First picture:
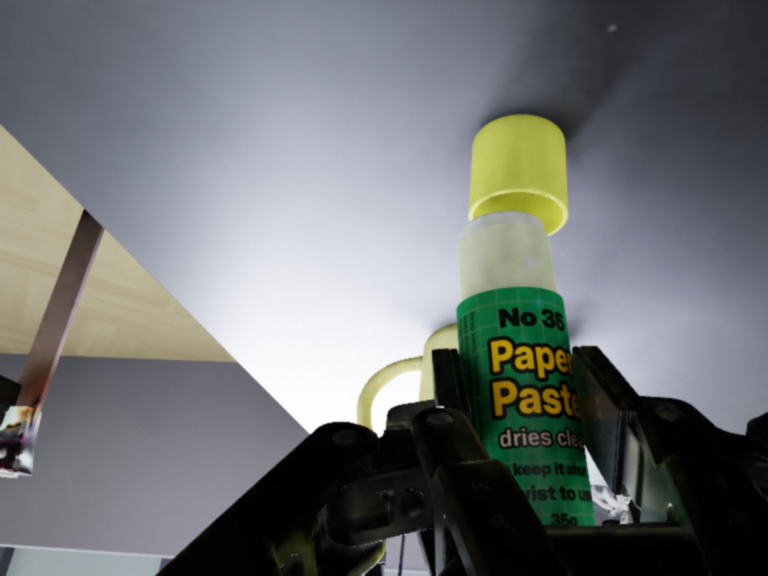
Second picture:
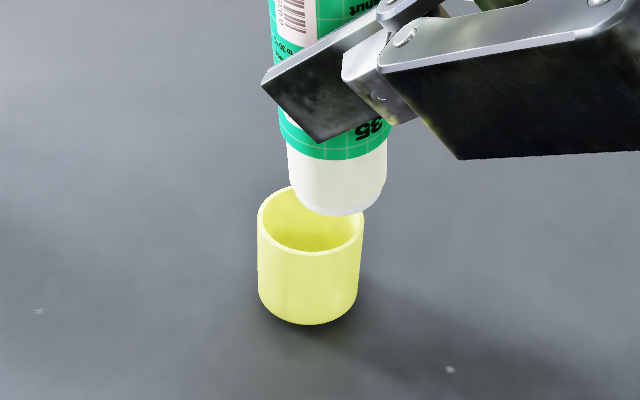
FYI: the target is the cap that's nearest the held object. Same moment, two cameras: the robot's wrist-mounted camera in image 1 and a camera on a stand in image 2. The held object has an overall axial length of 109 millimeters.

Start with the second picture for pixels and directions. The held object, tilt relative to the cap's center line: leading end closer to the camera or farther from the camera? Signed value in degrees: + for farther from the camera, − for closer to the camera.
6
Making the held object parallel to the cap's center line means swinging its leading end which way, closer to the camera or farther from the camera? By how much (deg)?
6° closer
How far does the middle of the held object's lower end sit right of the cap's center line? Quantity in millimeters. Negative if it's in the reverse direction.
7.2
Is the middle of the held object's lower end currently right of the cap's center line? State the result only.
Yes
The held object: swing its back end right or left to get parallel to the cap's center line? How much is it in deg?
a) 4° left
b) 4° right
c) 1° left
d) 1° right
b
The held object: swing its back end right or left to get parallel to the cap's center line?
Right
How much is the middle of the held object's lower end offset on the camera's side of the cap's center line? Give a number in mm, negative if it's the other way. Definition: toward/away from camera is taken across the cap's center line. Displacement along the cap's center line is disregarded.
-4.3
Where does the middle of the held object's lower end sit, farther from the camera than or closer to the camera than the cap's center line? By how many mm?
4.3 mm farther
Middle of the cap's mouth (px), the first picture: (517, 217)
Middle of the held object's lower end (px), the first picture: (500, 230)
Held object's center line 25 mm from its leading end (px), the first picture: (509, 308)
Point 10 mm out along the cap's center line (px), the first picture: (517, 245)
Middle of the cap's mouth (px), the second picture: (310, 218)
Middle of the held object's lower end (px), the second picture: (338, 185)
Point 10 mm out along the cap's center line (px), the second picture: (312, 191)
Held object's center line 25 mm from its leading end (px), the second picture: (335, 119)
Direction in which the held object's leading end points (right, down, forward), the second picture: [0.04, 0.68, 0.73]
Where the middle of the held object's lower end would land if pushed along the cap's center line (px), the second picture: (336, 209)
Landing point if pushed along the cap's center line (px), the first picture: (501, 205)
